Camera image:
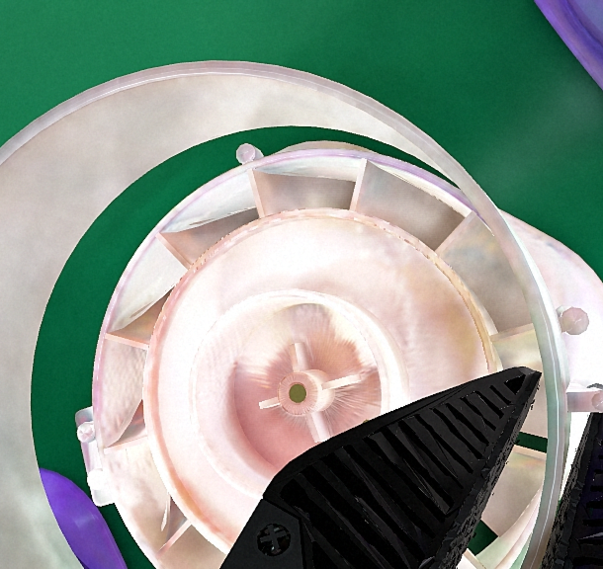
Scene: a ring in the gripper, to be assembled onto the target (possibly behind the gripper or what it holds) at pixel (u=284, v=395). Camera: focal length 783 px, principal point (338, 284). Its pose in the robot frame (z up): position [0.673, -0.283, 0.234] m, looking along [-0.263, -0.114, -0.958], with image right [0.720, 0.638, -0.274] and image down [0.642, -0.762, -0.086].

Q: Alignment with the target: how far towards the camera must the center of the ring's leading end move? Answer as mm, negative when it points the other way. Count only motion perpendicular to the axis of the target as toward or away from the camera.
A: -1
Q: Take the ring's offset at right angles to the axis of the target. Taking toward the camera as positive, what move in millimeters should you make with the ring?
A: -1 mm
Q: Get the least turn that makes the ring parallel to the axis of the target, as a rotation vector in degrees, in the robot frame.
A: [2, -3, 0]
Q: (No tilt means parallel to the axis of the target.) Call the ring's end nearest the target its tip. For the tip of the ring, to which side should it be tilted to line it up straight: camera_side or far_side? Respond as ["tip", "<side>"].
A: ["tip", "camera_side"]
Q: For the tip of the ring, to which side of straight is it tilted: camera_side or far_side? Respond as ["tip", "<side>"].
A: ["tip", "far_side"]
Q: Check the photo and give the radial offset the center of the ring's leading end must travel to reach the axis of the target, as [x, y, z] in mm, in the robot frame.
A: [-0.2, -0.7, 0.0]
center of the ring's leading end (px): (276, 395)
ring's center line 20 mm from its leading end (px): (247, 400)
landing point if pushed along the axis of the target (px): (286, 393)
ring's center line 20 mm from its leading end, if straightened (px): (241, 400)
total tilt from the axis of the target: 4°
